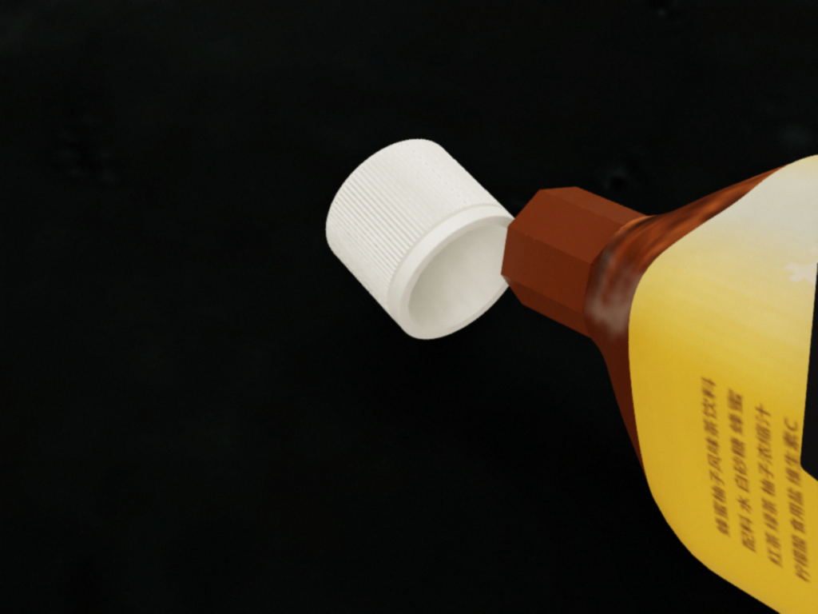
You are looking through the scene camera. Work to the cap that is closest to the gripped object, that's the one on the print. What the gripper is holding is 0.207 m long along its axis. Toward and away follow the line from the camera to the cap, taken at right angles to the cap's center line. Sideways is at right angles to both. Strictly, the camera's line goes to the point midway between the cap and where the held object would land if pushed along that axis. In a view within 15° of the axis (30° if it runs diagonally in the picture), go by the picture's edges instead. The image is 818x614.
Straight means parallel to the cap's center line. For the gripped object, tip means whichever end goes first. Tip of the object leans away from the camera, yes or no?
Yes
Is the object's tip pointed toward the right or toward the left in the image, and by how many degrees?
Toward the left, 14°
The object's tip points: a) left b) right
a
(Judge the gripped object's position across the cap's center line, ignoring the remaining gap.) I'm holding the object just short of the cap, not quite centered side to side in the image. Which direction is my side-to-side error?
Rightward.
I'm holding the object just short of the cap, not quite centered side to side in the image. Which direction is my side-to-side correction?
Leftward.
